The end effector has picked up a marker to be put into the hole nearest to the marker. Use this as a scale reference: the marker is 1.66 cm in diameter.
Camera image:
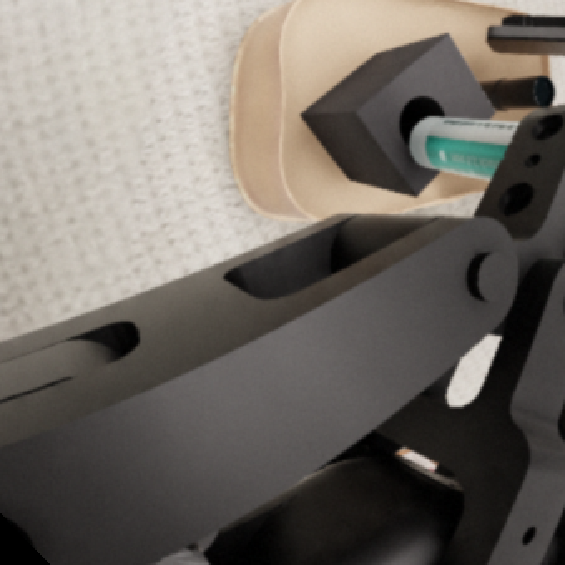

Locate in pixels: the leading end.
[430, 142]
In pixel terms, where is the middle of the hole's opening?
[423, 124]
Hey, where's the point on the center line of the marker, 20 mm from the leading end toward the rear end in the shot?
[468, 147]
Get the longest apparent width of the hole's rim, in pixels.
56 px
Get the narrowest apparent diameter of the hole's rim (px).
46 px
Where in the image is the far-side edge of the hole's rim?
[446, 125]
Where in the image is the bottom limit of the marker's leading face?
[429, 167]
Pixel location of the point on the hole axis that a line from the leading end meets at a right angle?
[425, 124]
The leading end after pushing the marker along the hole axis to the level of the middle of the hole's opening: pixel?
[429, 142]
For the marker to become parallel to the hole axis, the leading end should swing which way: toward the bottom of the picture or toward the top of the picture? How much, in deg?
Down, 2.9°
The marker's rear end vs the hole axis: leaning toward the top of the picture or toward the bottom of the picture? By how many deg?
Down, 2.9°
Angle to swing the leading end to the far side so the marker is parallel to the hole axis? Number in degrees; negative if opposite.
-0.6
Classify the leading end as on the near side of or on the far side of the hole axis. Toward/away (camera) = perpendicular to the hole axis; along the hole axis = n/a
Far side
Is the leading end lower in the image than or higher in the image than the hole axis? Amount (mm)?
Lower, 6 mm
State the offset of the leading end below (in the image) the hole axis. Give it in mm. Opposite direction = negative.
+6
